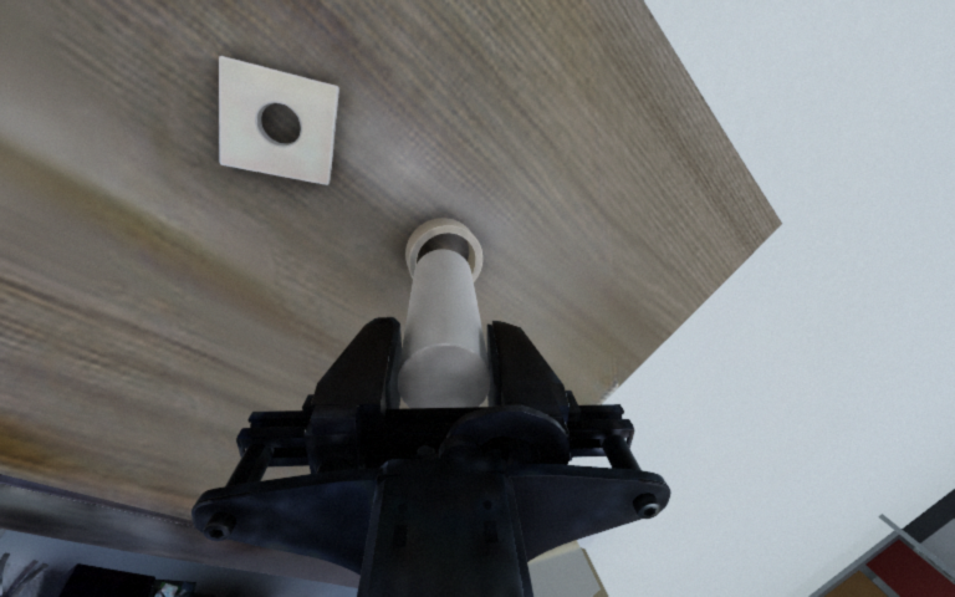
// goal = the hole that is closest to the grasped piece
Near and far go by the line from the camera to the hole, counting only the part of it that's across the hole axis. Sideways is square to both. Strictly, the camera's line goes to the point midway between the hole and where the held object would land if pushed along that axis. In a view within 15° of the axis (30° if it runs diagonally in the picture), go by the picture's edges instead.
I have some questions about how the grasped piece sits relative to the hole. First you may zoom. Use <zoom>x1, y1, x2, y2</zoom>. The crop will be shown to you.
<zoom>370, 190, 600, 420</zoom>
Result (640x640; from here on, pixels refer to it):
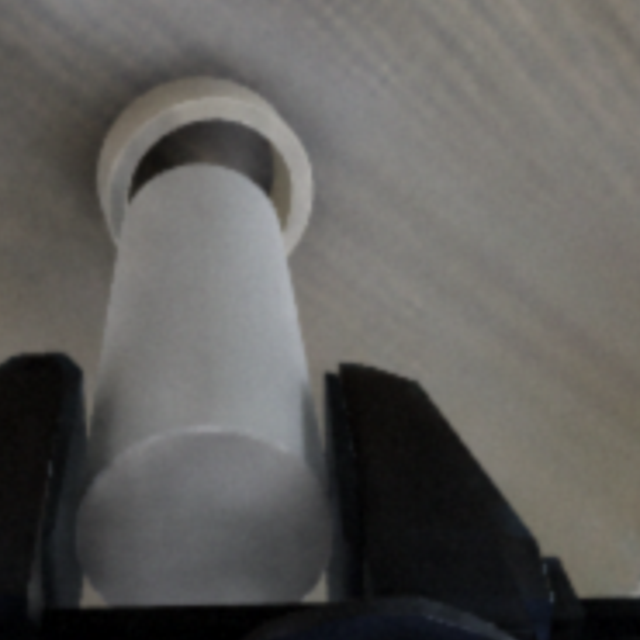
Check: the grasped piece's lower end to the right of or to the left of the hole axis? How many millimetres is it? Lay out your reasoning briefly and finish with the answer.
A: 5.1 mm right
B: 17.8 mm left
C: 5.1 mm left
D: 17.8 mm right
Leading end at [201, 239], hole at [212, 201]
Gap along the axis ≈ 13.5 mm
Pushed straight in, it lands at [188, 212]
Its miss has a component of 26.2 px to the left
Scale that way ≈ 5.17 px/mm
Offset = 26.2 / 5.17 = 5.1 mm
Final answer: C
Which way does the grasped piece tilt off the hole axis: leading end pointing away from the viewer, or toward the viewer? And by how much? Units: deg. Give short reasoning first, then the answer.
Leading end at [201, 239]
50 mm back along its center line: [202, 370]
If it were straight, that would be at [263, 373]
The difference has a component of 26.8 px toward the viewer
At about 5.91 px/mm, that's 26.8 / 5.91 = 4.5 mm
Its rear end leans asin(4.5 / 50) = 5° that way, so its leading end points away from the viewer
Final answer: 5° away
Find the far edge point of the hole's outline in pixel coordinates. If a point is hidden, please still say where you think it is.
[245, 269]
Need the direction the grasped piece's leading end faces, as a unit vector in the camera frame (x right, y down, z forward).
[-0.08, -0.42, 0.90]
